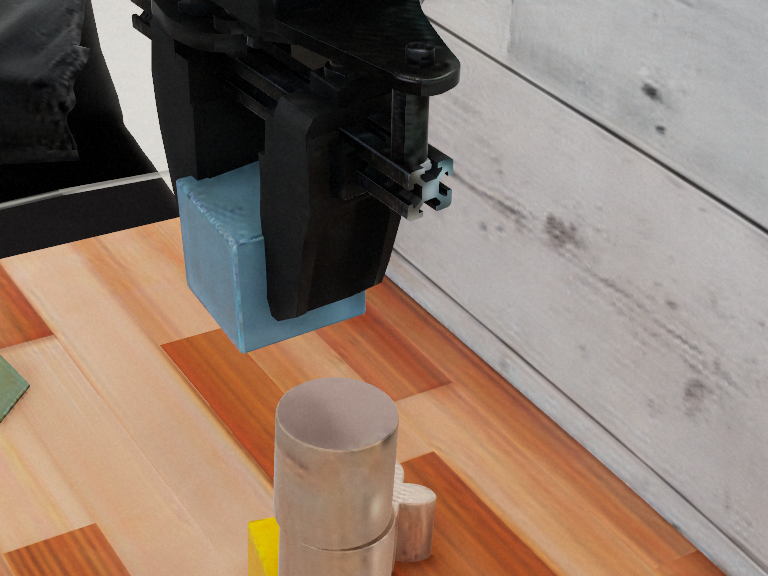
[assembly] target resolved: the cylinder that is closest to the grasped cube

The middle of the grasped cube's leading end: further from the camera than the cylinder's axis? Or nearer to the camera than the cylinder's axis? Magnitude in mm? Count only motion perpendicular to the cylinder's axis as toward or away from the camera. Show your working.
Bottom at (275, 300), cylinder at (337, 412)
Gap along the axis ≈ 33.2 mm
Pushed straight on, it lands at (272, 420)
Its miss has a component of 10.7 px nearer to the camera
Scale that way ≈ 2.59 px/mm
Offset = 10.7 / 2.59 = 4.1 mm
Final answer: nearer, 4.1 mm
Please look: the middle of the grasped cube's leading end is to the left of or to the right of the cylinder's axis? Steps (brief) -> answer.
Bottom at (275, 300), cylinder at (337, 412)
Gap along the axis ≈ 33.2 mm
Pushed straight on, it lands at (272, 420)
Its miss has a component of 64.8 px to the left
Scale that way ≈ 4.28 px/mm
Offset = 64.8 / 4.28 = 15.1 mm
Final answer: left
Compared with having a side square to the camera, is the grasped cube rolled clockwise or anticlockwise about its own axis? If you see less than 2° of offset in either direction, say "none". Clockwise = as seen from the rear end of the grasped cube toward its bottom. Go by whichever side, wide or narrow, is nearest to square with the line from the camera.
anticlockwise
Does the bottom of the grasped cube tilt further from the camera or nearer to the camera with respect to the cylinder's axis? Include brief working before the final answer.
Bottom at (275, 300)
10 mm back along its center line: (273, 263)
If it were straight, that would be at (276, 261)
The difference has a component of 1.4 px nearer to the camera
At about 2.4 px/mm, that's 1.4 / 2.4 = 0.6 mm
Its rear end leans asin(0.6 / 10) = 3° that way, so its bottom points further from the camera
Final answer: further
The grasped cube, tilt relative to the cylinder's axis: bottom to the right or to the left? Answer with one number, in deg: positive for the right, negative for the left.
3
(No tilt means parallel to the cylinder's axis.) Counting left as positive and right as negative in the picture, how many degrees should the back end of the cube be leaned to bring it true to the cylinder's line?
-3°
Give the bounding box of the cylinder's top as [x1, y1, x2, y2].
[275, 375, 398, 450]
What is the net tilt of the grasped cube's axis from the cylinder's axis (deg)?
5°
